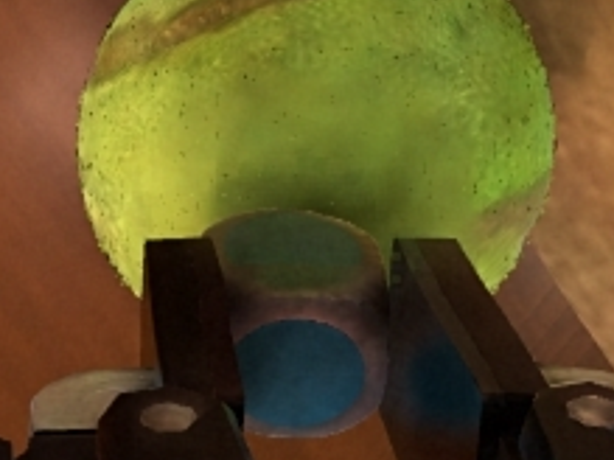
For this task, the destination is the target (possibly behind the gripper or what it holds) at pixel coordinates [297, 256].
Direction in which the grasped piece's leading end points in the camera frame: [0.00, -0.50, 0.87]
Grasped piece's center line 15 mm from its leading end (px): (296, 342)
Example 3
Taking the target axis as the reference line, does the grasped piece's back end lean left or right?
Right
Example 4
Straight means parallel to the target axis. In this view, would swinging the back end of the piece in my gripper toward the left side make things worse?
No
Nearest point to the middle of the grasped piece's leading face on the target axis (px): (294, 284)
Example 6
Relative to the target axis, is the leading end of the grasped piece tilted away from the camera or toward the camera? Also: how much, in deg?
Away, 3°
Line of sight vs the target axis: 31°
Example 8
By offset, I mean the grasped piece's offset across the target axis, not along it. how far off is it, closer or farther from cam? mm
closer, 1.2 mm
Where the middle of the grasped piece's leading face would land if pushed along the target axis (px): (282, 246)
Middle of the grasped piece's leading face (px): (278, 274)
